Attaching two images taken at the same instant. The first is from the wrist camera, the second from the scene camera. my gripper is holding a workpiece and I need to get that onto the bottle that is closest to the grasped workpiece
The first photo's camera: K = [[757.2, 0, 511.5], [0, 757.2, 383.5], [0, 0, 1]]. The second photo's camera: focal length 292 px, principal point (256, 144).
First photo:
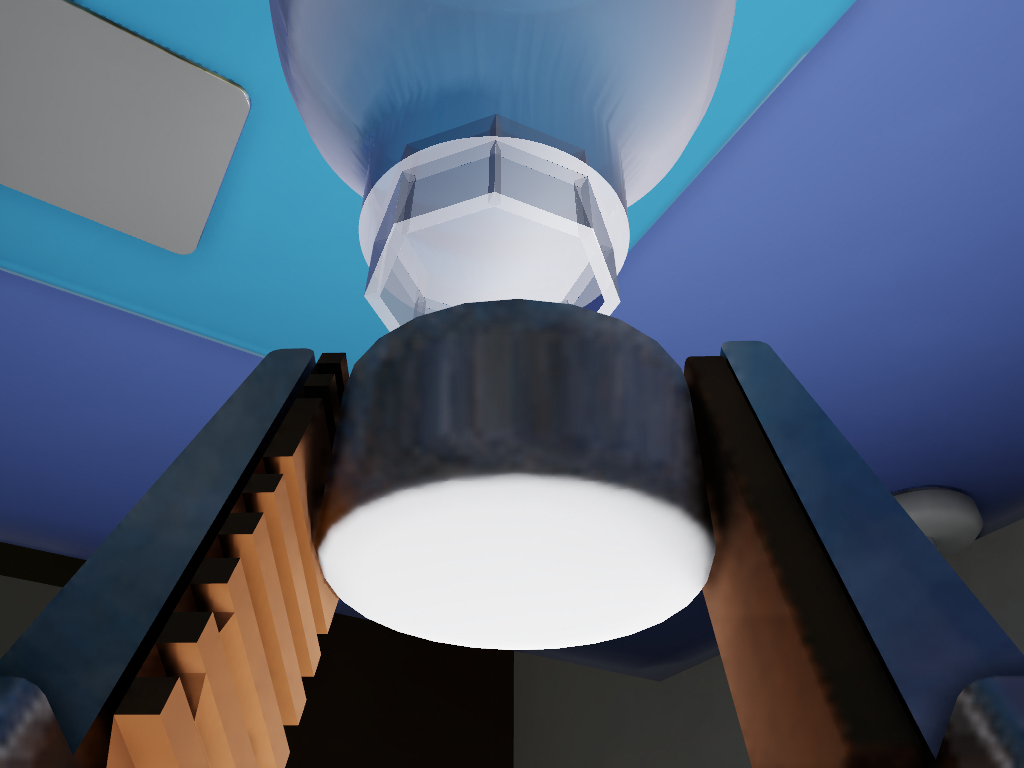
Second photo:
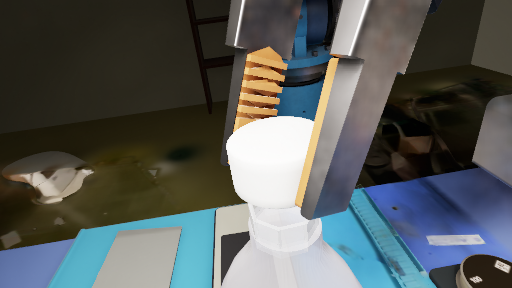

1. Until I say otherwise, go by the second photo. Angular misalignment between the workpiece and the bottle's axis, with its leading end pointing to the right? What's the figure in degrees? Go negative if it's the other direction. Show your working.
Leading end at (280, 179)
10 mm back along its center line: (277, 153)
If it were straight, that would be at (278, 152)
The difference has a component of 0.4 px to the left
At about 3.3 px/mm, that's 0.4 / 3.3 = 0.1 mm
Its back end leans asin(0.1 / 10) = 1° that way, so its leading end points to the right
Final answer: 1

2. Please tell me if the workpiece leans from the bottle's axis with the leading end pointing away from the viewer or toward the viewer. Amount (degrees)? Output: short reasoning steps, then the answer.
If it were straight, the workpiece would be seen about 55° from end-on
It's seen about 55° from end-on
Its back end leans 55 - 55 = 0°
Final answer: 0°

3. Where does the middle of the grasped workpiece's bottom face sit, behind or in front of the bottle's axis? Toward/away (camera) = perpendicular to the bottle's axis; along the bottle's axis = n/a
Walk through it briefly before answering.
The second photo: leading end at (280, 179), bottle at (282, 204)
The first photo: leading end at (516, 412), bottle at (493, 299)
Let g be the gap along the axis, d the offset away from the second photo's camera, and s the offset to the right in the second photo
s ≈ 0.1 mm
In the second photo it looks 7.7 mm out along the axis: 0.77 g + 0.64 d = 7.7
In the first photo it looks 9.8 mm out along the axis: 0.7 g - 0.41 d - 0.58 s = 9.8
Solving: g = 12.4 mm, d = -2.9 mm
Final answer: in front
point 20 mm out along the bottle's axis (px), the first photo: (488, 475)
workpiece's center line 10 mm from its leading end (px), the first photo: (515, 512)
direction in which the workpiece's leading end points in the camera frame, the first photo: [0.01, -0.78, 0.63]
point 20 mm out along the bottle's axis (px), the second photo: (277, 155)
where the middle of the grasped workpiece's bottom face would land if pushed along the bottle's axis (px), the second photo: (283, 209)
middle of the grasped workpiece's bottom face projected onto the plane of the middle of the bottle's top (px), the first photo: (516, 311)

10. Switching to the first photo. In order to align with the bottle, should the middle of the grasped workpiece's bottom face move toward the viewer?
yes

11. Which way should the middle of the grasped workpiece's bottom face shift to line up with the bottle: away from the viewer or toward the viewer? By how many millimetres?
1.6 mm toward
